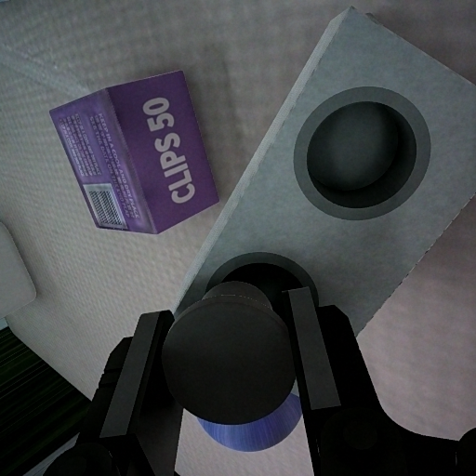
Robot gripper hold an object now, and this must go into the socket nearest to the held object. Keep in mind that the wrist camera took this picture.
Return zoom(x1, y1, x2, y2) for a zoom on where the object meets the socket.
zoom(150, 200, 380, 430)
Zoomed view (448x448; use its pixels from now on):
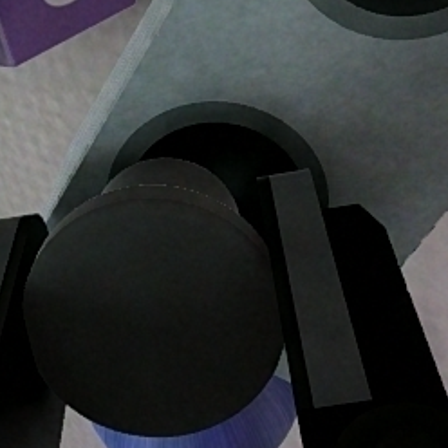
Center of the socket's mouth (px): (216,202)
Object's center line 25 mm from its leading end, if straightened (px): (149,340)
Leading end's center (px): (167,223)

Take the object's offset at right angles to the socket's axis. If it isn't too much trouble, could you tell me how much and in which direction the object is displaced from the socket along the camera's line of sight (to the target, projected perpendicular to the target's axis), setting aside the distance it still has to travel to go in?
3 mm away from the camera

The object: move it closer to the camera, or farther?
Closer

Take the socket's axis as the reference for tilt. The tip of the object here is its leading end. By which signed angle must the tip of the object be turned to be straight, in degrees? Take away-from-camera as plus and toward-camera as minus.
-8.4°
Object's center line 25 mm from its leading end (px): (154,314)
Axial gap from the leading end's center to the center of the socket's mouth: 2 mm
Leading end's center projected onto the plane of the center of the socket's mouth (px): (168,216)
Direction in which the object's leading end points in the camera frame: [0.06, -0.25, 0.97]
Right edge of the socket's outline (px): (305,212)
